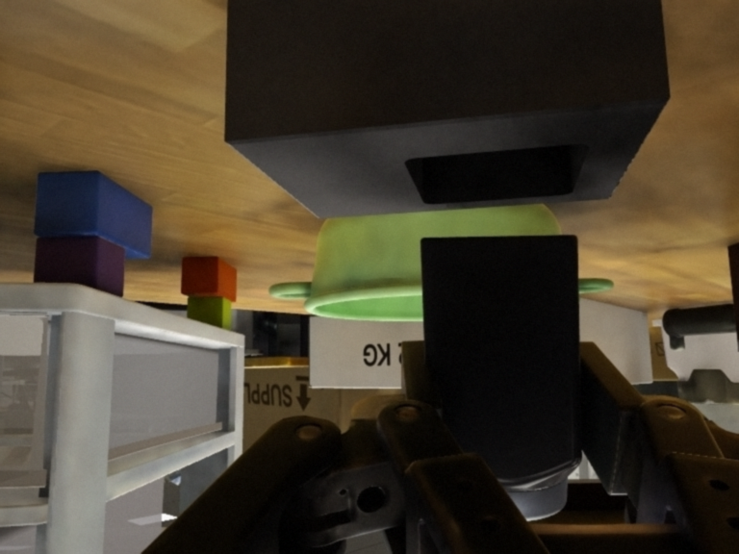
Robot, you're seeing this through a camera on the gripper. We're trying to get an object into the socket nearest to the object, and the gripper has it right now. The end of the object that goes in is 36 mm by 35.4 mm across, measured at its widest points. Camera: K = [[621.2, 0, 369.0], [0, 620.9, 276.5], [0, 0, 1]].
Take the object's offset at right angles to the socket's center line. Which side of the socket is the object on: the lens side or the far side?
the far side

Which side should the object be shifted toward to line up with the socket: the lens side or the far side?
the lens side

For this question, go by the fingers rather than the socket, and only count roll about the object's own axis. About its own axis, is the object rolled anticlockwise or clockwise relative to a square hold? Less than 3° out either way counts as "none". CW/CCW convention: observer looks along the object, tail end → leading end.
anticlockwise

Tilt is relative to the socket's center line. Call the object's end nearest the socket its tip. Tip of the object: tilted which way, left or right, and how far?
2.3° to the right

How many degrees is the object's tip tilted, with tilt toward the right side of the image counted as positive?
2.3°

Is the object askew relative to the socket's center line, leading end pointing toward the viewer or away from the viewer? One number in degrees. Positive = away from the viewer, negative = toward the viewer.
-12.1

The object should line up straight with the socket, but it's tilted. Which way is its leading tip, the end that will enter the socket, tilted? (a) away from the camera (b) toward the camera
b

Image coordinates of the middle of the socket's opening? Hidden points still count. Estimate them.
(495, 178)

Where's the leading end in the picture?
(497, 236)

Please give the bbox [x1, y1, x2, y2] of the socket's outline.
[402, 142, 590, 204]

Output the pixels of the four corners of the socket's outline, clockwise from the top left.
(402, 159), (590, 142), (571, 194), (424, 204)

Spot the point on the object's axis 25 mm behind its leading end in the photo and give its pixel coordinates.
(498, 334)

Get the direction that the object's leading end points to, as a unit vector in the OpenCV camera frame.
[-0.02, -1.00, -0.06]

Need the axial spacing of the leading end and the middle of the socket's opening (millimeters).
12

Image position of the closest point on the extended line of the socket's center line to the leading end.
(497, 228)

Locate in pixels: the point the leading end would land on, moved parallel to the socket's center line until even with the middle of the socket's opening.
(495, 188)
